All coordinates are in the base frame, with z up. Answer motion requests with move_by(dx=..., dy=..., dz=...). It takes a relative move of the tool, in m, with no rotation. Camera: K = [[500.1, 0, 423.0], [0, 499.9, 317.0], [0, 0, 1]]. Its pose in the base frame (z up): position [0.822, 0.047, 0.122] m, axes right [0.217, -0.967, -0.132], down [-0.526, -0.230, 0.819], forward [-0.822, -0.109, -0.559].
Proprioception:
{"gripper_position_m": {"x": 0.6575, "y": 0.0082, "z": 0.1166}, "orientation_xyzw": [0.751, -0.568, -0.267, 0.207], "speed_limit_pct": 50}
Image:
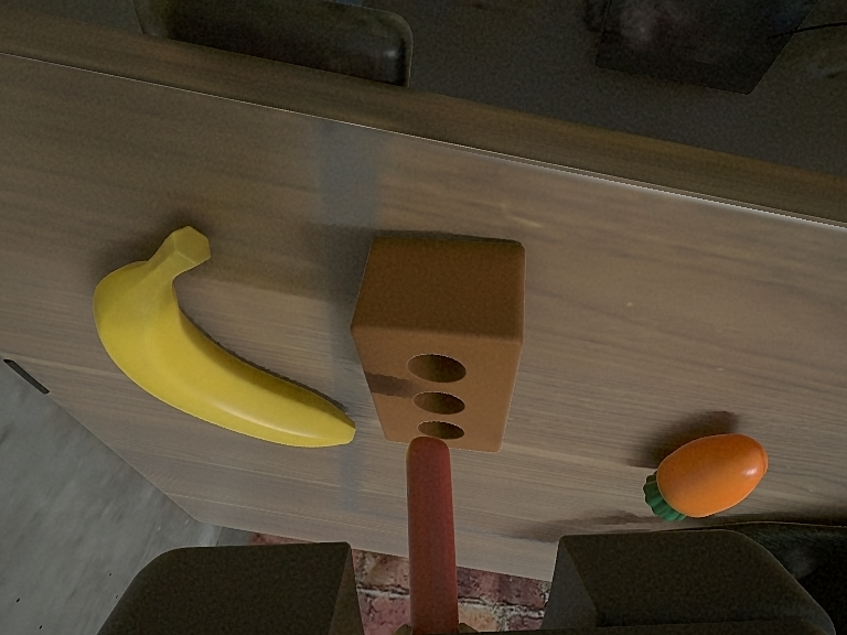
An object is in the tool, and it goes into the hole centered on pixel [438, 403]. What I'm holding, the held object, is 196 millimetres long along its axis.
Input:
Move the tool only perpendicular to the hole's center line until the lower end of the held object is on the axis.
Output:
move_by(dx=-0.0094, dy=-0.0043, dz=0.0000)
